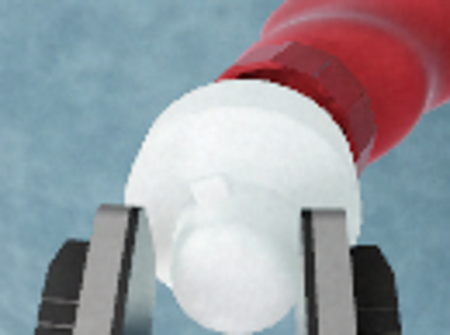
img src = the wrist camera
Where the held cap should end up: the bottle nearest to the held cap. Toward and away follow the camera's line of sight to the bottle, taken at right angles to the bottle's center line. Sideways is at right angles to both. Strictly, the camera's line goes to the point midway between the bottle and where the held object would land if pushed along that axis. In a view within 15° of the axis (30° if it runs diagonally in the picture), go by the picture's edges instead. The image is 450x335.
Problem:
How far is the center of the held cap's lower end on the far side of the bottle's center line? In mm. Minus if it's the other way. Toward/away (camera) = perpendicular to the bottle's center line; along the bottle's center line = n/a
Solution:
2.3

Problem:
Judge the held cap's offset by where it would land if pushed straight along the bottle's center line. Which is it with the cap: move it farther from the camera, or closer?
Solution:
Move it closer to the camera, 2.3 mm.

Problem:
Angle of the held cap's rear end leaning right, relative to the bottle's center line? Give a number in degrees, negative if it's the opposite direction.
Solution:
16

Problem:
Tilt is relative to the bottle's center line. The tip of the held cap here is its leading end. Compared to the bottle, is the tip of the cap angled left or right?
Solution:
Left.

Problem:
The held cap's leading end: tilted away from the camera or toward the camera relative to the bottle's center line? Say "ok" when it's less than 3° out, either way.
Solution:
away

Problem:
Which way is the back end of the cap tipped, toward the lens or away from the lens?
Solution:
Toward the lens

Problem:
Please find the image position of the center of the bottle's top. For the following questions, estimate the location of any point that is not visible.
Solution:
(272, 145)

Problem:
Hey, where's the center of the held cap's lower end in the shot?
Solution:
(246, 181)

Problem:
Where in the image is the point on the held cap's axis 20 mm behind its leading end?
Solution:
(240, 235)

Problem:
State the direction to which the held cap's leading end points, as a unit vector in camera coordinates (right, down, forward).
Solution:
[0.02, -0.38, 0.92]

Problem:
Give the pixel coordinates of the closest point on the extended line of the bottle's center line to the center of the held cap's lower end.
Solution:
(248, 170)

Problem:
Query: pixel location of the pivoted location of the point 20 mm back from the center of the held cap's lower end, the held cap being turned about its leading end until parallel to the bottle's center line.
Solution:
(195, 234)

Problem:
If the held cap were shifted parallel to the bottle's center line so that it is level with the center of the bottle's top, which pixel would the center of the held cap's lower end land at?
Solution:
(270, 155)
